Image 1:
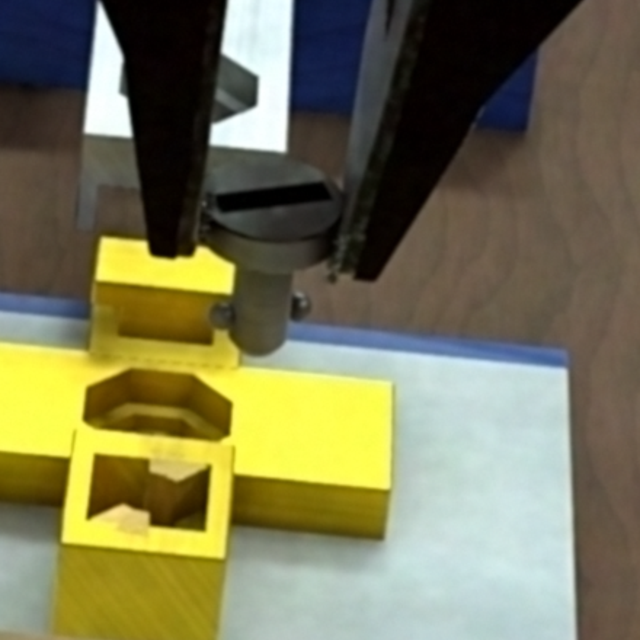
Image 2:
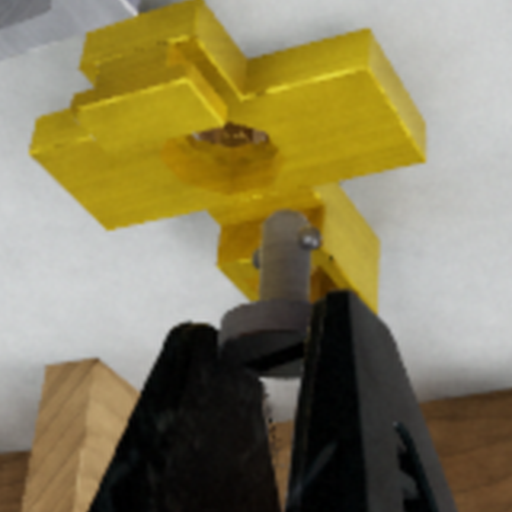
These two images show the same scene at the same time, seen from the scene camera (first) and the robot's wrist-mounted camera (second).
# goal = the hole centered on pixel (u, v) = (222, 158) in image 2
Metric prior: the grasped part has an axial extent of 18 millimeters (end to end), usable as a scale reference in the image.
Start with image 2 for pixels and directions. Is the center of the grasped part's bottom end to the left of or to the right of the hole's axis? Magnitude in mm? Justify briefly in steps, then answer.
Leading end at (287, 216), hole at (222, 158)
Gap along the axis ≈ 9.9 mm
Pushed straight in, it lands at (292, 150)
Its miss has a component of 68.6 px right
Scale that way ≈ 7.93 px/mm
Offset = 68.6 / 7.93 = 8.7 mm
So: Right, 8.7 mm
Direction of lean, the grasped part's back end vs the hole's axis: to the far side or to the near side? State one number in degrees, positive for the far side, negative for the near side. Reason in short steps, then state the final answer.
If it were straight, the grasped part would be seen about 57° from end-on
It's seen about 61° from end-on
Its back end leans 61 - 57 = 4° to the far side, so its leading end points to the near side
So: 4
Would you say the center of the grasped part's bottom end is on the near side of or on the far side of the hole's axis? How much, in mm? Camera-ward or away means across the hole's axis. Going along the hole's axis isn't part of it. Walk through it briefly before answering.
Image 2: leading end at (287, 216), hole at (222, 158)
Image 1: leading end at (256, 346), hole at (157, 411)
Let g be the gap along the axis, d the offset away from image 2's camera, and s the offset to the right in image 2
s ≈ 8.7 mm
In image 2 it looks 6.0 mm out along the axis: 0.81 g + 0.58 d - 0.02 s = 6.0
In image 1 it looks 7.4 mm out along the axis: 0.83 g - 0.48 d - 0.28 s = 7.4
Solving: g = 10.0 mm, d = -3.3 mm
So: Near side, 3.3 mm
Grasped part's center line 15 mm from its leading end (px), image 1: (269, 224)
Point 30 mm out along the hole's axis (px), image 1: (183, 156)
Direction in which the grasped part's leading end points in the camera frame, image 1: [-0.09, 0.79, 0.61]
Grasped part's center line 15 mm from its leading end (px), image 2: (282, 330)
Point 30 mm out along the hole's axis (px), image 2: (198, 371)
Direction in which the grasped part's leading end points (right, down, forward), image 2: [0.03, -0.86, 0.51]
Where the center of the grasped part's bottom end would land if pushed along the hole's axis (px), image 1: (246, 428)
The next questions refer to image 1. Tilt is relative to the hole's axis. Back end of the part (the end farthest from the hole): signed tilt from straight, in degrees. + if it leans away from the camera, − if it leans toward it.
-4°
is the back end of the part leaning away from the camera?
no
